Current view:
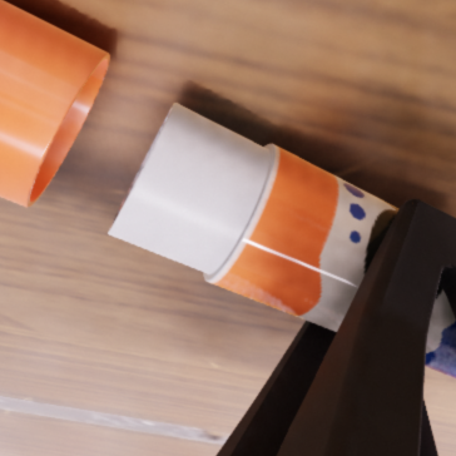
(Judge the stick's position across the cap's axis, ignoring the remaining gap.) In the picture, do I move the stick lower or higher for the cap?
Move it higher in the picture.
